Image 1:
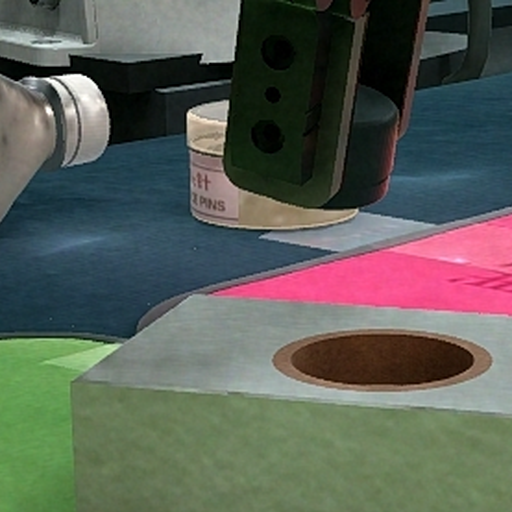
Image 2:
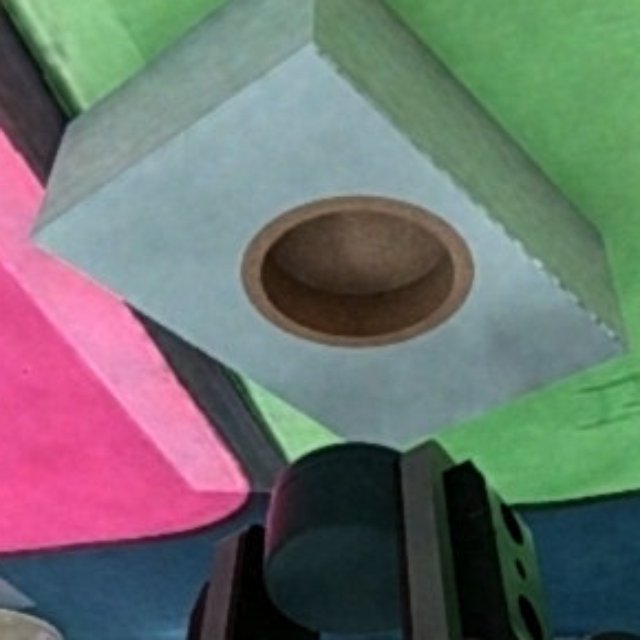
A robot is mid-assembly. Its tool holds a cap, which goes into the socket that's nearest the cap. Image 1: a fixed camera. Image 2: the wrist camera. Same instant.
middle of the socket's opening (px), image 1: (382, 358)
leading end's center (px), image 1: (312, 182)
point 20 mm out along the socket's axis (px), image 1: (382, 256)
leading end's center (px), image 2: (355, 498)
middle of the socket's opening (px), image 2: (357, 278)
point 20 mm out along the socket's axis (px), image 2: (357, 371)
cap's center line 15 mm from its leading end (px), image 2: (354, 573)
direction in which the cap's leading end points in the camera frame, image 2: [0.01, -0.51, 0.86]
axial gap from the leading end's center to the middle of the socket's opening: 30 mm
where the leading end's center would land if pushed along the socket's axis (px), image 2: (355, 355)
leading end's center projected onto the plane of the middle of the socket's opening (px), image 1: (314, 331)
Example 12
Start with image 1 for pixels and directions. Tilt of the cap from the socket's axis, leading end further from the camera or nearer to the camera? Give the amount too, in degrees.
further, 11°
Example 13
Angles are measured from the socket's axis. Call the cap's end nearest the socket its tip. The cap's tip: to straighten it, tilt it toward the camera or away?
Toward, by 11°.
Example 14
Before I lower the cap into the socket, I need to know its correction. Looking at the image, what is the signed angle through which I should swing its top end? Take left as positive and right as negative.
8°
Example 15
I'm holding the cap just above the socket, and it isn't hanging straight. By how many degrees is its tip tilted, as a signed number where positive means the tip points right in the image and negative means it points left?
-8°
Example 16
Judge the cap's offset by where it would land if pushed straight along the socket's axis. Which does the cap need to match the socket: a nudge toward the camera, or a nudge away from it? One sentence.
It needs a nudge toward the camera.
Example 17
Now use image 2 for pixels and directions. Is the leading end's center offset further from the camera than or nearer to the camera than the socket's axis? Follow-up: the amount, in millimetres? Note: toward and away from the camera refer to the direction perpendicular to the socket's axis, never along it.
further, 24 mm
